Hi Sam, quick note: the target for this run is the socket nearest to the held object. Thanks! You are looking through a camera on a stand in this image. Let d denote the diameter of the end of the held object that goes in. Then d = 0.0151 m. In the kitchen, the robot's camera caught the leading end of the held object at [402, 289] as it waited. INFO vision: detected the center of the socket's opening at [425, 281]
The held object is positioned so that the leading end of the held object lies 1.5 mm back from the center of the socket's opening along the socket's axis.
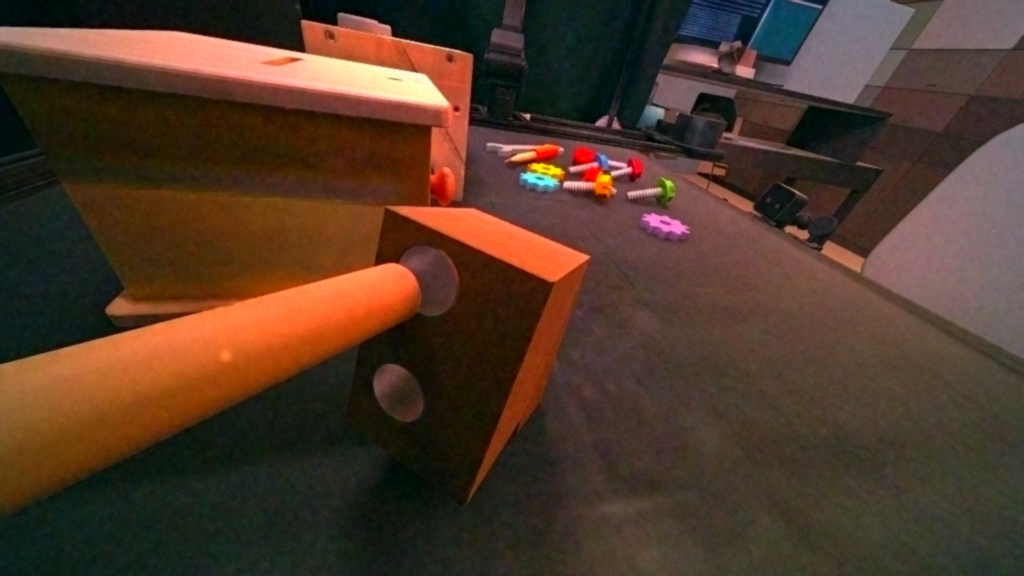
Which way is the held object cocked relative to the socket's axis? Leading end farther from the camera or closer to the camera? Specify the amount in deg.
closer, 3.0°

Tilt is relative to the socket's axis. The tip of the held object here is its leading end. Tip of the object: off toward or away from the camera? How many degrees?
Toward, 3.0°

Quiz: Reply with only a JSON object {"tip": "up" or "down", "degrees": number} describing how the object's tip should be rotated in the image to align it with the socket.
{"tip": "down", "degrees": 3.3}

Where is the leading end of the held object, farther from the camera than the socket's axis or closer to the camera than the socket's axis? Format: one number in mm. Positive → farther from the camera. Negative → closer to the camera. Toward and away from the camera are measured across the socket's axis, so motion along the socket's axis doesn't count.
6.6

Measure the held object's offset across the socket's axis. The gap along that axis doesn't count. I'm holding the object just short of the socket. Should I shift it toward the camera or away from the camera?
I should shift it toward the camera.

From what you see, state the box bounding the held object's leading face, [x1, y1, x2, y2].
[381, 262, 424, 315]

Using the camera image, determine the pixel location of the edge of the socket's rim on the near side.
[454, 272]

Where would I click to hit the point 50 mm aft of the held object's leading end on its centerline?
[107, 403]

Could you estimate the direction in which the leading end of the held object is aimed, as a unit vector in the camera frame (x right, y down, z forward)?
[0.42, -0.27, 0.87]

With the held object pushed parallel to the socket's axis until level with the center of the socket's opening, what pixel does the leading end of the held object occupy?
[406, 288]

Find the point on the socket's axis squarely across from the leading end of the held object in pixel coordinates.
[421, 282]

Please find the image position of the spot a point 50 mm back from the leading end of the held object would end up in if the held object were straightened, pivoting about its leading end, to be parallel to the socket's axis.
[103, 379]
